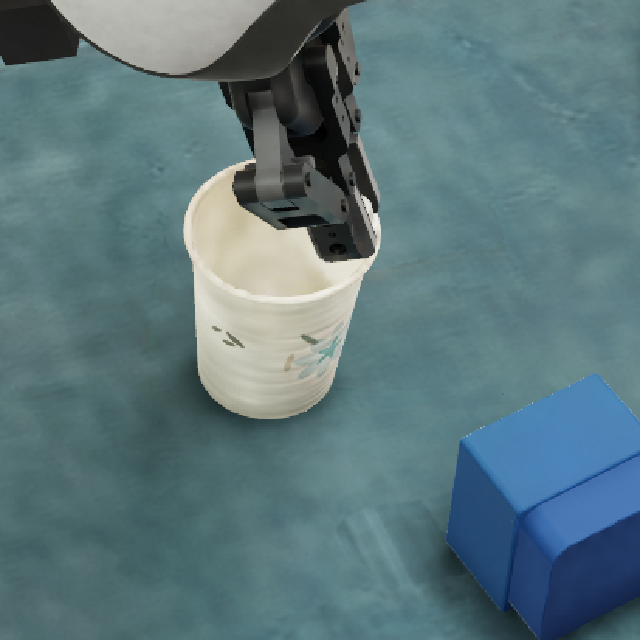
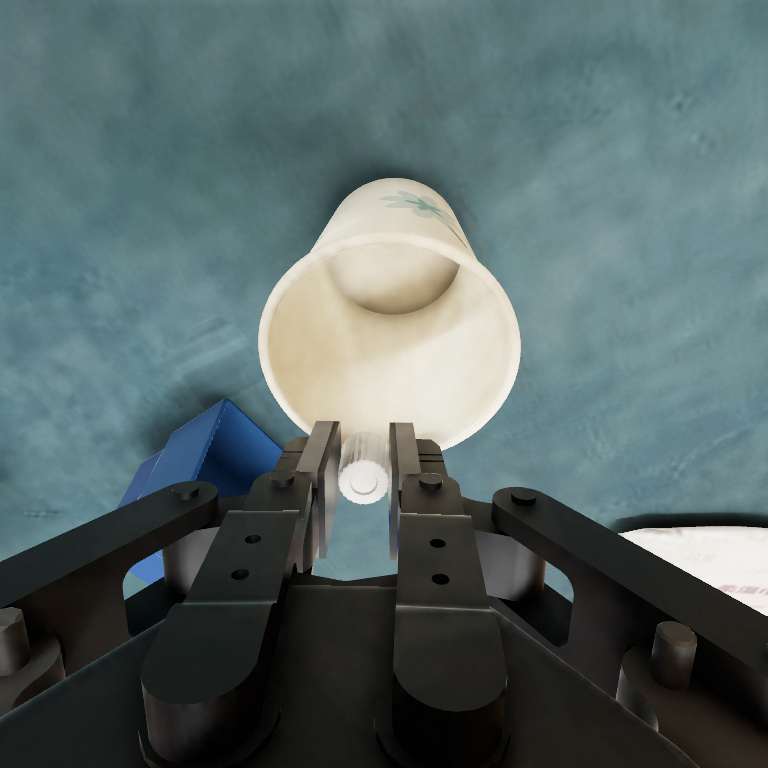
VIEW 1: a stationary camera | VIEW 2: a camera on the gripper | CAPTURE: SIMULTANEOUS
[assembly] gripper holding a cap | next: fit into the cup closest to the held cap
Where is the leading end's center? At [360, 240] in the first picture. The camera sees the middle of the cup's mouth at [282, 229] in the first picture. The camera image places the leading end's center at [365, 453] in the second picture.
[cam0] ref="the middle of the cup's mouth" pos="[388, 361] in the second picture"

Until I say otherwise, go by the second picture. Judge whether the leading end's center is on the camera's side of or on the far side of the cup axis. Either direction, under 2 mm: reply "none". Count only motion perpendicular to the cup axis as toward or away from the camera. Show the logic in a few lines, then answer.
The second picture: leading end at [365, 453], cup at [388, 361]
The first picture: leading end at [360, 240], cup at [282, 229]
Let g be the gap along the axis, d the offset away from the second picture's camera, and s the offset to the right in the second picture
s ≈ -5.9 mm
In the second picture it looks 27.6 mm out along the axis: 0.52 g + 0.85 d + 0.03 s = 27.6
In the first picture it looks -2.2 mm out along the axis: 0.66 g - 0.04 d + 0.75 s = -2.2
Solving: g = 5.2 mm, d = 29.5 mm
Answer: Far side

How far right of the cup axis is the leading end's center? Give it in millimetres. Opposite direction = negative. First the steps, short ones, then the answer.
Leading end at [365, 453], cup at [388, 361]
Gap along the axis ≈ 5.0 mm
Pushed straight in, it lands at [366, 442]
Its miss has a component of 20.0 px left
Scale that way ≈ 3.39 px/mm
Offset = 20.0 / 3.39 = 5.9 mm
Answer: -5.9

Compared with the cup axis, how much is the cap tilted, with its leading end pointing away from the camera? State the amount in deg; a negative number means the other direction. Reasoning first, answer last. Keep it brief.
Leading end at [365, 453]
10 mm back along its center line: [364, 469]
If it were straight, that would be at [364, 476]
The difference has a component of 6.3 px towards the camera
At about 2.59 px/mm, that's 6.3 / 2.59 = 2.4 mm
Its back end leans asin(2.4 / 10) = 14° that way, so its leading end points away from the camera
Answer: 14
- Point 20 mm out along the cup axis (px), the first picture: [285, 193]
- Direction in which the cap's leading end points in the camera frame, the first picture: [0.16, 0.69, 0.71]
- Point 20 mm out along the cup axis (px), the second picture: [388, 403]
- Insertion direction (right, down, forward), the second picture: [0.01, -0.56, 0.83]
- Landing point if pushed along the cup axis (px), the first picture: [360, 249]
